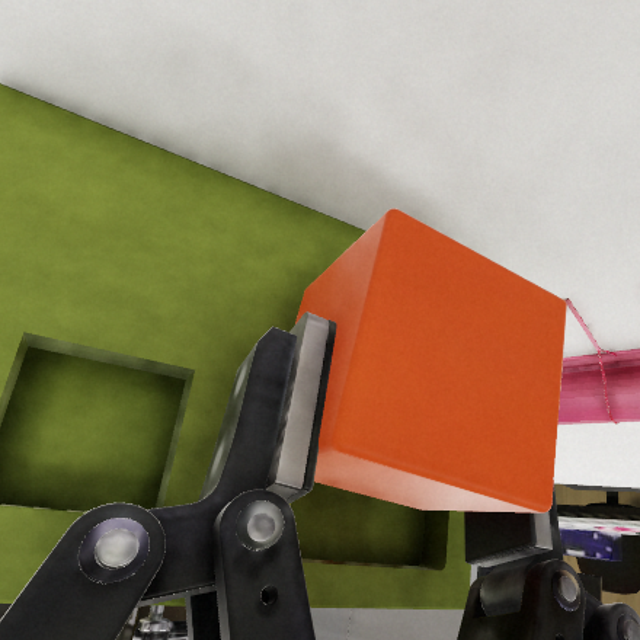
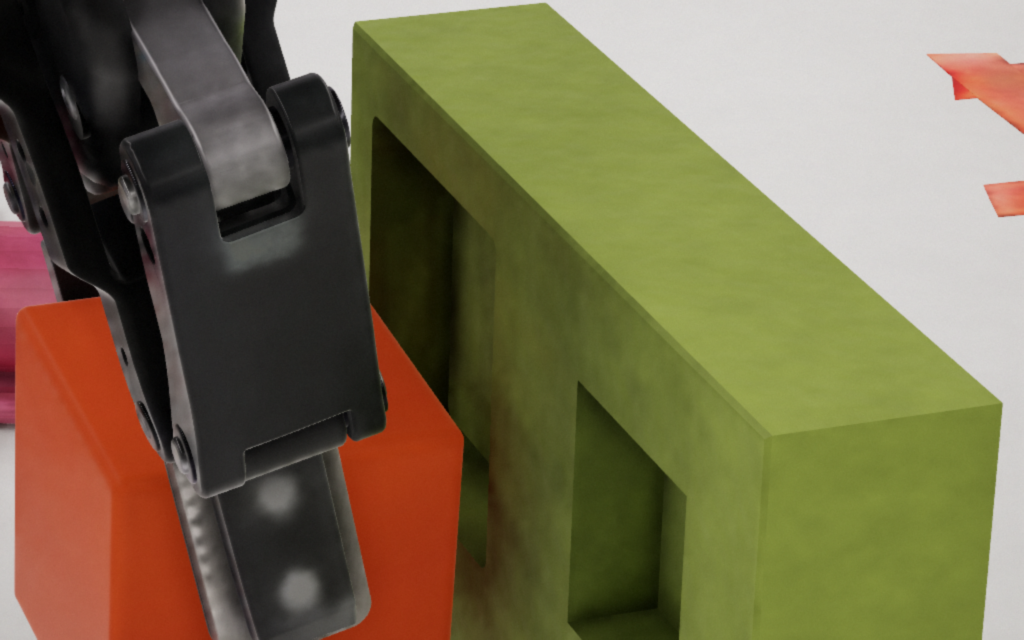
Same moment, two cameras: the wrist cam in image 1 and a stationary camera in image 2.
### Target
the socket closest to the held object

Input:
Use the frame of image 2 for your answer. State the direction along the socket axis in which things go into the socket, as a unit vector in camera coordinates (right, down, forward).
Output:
[0.93, -0.12, 0.34]
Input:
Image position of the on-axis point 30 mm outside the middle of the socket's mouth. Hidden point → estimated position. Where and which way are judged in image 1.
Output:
(439,467)
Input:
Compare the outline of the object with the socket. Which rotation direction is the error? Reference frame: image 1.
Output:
Clockwise
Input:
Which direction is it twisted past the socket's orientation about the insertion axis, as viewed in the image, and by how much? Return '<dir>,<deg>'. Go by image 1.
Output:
clockwise,6.2
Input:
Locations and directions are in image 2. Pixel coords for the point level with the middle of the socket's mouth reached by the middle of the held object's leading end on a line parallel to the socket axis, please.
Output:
(454,485)
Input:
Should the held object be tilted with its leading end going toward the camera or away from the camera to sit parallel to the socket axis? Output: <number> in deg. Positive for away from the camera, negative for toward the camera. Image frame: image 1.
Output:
-0.5
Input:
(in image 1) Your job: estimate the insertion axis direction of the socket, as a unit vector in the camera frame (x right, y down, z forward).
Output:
[-0.53, 0.23, 0.82]
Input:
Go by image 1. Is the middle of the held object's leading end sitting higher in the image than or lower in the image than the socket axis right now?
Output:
higher
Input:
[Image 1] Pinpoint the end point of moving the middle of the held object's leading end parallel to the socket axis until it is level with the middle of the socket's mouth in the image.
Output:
(350,404)
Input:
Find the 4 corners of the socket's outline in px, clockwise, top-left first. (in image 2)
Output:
(372,112), (496,241), (485,572), (366,425)
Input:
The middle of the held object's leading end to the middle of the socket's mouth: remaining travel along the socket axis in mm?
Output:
9 mm
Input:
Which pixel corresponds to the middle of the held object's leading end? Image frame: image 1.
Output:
(364,400)
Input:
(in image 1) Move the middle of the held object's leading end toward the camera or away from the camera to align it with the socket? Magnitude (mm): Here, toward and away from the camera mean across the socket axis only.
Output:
away, 6 mm
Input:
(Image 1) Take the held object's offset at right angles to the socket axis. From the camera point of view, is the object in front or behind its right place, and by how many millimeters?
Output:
In front, 6 mm
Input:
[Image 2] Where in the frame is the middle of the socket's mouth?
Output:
(428,338)
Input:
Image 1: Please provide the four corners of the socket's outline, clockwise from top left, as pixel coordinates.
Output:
(312,369), (456,404), (445,571), (281,561)
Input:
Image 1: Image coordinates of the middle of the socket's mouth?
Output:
(380,472)
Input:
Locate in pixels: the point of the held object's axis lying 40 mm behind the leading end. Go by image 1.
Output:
(447,369)
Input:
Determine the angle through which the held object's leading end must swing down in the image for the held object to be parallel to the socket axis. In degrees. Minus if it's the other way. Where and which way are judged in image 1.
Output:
-0.7
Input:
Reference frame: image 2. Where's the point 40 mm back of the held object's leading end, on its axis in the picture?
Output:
(128,535)
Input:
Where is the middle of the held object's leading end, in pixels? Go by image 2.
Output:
(396,493)
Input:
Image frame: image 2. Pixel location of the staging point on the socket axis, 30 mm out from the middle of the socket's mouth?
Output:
(229,363)
